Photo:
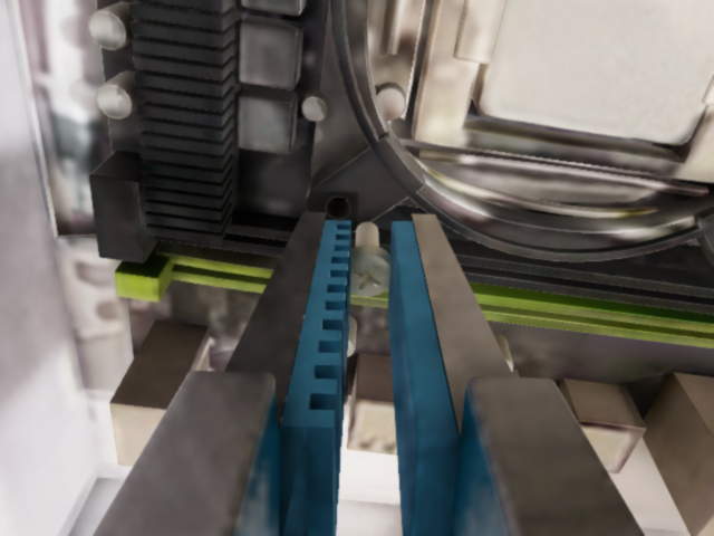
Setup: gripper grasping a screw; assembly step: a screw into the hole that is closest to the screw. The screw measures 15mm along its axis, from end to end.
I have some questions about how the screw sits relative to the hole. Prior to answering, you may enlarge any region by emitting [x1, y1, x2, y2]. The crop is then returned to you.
[290, 170, 410, 290]
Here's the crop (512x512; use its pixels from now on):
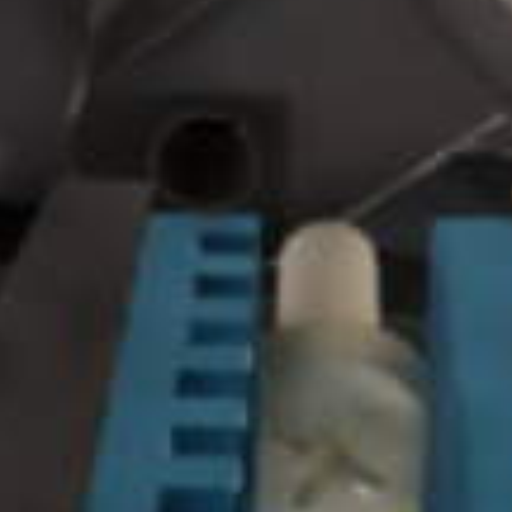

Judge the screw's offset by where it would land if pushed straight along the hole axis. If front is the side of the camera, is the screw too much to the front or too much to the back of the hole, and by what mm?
Too much to the back, 2 mm.

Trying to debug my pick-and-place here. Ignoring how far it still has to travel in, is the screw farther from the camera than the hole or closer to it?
Farther

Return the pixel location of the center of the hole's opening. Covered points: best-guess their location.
(205,161)

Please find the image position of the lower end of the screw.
(327,259)

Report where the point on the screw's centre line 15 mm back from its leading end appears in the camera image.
(328,455)

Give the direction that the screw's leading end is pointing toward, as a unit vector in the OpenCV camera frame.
[0.01, -0.53, 0.85]

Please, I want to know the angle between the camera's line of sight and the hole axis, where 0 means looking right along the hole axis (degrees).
27°

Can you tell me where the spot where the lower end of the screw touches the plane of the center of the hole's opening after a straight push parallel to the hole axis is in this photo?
(329,207)
